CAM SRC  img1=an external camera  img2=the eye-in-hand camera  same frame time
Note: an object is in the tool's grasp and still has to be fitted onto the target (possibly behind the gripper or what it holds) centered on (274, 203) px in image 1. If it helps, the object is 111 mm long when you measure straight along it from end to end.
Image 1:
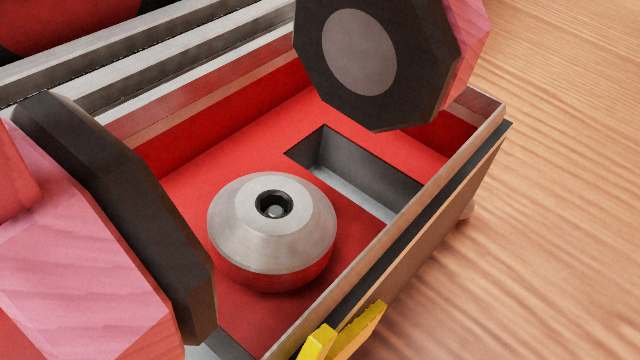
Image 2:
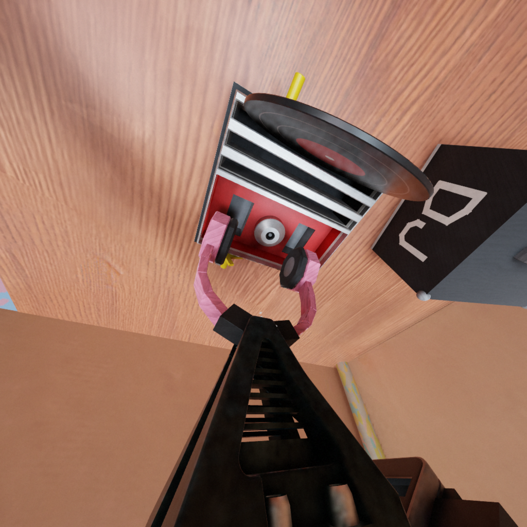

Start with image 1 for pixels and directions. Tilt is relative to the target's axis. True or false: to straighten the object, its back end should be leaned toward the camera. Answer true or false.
false
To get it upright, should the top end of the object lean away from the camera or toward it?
away
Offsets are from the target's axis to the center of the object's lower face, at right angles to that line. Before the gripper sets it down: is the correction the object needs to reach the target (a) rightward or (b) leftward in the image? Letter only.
a
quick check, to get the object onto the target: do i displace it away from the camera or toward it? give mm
away from the camera, 11 mm
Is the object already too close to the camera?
Yes
